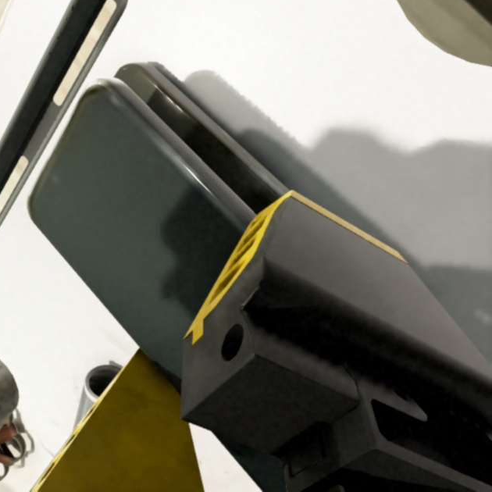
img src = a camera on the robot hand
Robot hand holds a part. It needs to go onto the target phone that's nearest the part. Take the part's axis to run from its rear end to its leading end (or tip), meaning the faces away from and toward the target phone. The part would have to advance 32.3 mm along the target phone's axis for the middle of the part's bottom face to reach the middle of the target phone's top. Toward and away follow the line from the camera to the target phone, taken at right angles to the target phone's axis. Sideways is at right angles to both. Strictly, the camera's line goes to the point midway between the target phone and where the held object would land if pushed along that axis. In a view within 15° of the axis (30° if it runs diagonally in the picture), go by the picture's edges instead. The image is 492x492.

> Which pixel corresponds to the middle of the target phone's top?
(214, 253)
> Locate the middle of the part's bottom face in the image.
(203, 285)
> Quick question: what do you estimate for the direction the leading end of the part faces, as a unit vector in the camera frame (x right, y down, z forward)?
[0.49, -0.23, 0.84]
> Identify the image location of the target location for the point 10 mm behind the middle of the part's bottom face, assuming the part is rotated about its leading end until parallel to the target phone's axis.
(192, 298)
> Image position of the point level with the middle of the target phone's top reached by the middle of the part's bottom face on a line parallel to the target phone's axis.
(234, 249)
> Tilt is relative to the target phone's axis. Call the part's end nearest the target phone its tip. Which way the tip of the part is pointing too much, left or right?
It points too much to the right.
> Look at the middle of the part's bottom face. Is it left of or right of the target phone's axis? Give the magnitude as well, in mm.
Right, 5.0 mm
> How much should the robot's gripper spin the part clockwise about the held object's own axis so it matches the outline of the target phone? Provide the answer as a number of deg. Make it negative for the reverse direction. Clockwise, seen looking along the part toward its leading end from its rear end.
0
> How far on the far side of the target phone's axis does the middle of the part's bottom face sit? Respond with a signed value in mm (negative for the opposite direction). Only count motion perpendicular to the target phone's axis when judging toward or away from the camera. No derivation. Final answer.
-7.9
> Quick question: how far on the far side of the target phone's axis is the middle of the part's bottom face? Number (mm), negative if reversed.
-7.9
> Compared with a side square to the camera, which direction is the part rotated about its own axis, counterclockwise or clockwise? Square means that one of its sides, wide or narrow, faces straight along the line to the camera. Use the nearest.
Counterclockwise
